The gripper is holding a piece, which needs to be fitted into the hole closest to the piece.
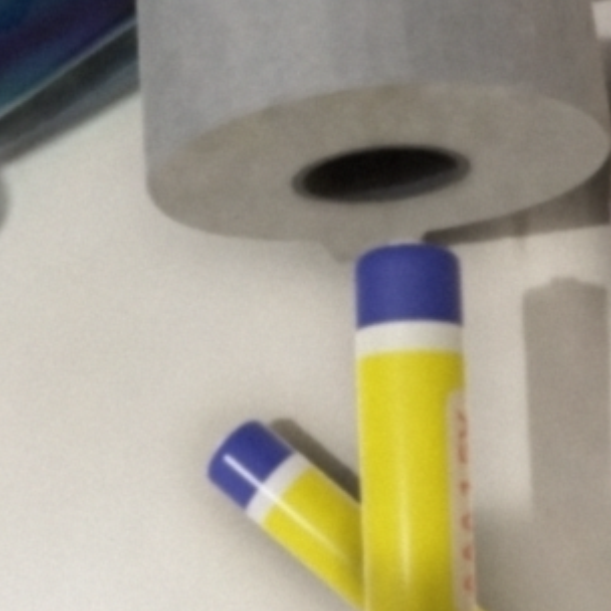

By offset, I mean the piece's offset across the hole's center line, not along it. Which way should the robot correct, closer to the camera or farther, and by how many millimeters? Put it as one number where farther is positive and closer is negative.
+5.3 mm
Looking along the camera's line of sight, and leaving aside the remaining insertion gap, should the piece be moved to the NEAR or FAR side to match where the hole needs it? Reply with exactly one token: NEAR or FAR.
FAR
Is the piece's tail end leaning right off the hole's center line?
no
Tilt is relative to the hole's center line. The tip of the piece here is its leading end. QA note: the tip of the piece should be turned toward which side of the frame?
Left
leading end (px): [407, 243]
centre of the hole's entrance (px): [381, 176]
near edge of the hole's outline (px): [377, 149]
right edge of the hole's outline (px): [459, 168]
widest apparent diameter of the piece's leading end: 96 px
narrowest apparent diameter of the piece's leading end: 26 px
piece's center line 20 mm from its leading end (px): [414, 448]
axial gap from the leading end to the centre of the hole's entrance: 9.0 mm
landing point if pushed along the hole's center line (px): [397, 156]
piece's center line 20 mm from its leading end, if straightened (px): [429, 447]
